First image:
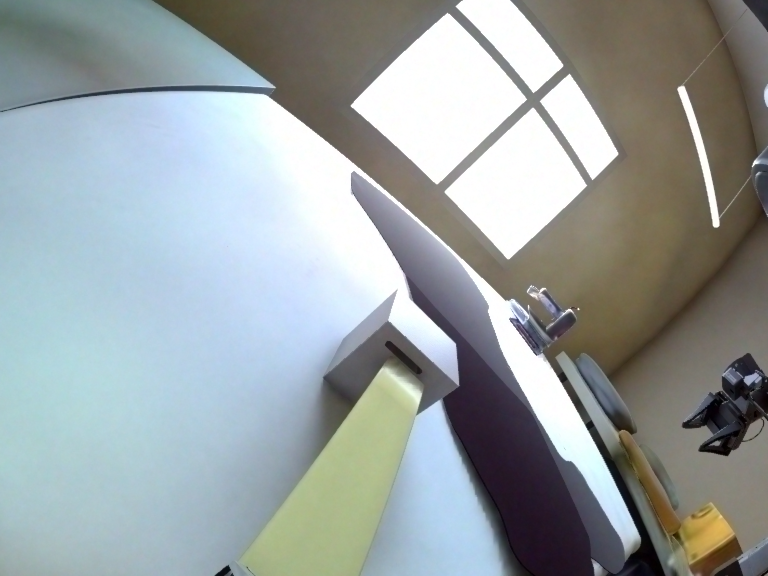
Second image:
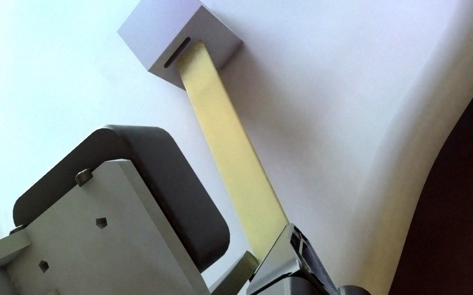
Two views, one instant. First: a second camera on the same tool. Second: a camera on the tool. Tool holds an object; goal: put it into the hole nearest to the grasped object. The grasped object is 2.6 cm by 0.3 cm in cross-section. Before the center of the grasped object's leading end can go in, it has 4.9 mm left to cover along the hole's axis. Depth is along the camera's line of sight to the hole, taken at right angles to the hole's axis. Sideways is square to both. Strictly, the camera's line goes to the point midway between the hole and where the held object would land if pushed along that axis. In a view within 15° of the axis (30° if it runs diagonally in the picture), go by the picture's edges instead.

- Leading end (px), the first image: [406, 372]
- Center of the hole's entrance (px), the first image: [403, 358]
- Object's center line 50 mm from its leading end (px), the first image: [386, 413]
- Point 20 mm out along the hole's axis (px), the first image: [400, 378]
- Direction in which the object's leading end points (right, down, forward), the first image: [0.23, -0.12, 0.97]
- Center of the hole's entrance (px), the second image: [177, 52]
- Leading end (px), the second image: [188, 51]
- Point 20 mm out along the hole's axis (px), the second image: [191, 69]
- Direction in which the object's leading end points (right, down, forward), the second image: [-0.36, -0.79, 0.50]
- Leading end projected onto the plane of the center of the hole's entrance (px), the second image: [184, 48]
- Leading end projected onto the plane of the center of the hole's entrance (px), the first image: [407, 367]

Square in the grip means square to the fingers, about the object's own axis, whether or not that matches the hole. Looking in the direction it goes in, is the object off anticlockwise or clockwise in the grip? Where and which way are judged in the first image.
anticlockwise

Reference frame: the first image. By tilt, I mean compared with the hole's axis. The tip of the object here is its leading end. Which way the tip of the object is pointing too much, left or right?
It points too much to the right.

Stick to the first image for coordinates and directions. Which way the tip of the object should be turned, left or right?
It should be turned to the left.

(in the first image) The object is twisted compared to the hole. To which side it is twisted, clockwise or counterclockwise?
Counterclockwise

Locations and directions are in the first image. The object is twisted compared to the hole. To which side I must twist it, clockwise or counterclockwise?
Clockwise

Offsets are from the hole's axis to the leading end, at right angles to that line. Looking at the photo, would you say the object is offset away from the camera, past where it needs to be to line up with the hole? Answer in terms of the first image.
Yes

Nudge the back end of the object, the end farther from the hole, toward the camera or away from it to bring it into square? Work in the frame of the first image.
Away from it

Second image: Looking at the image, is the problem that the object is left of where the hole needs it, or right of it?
It's right of it.
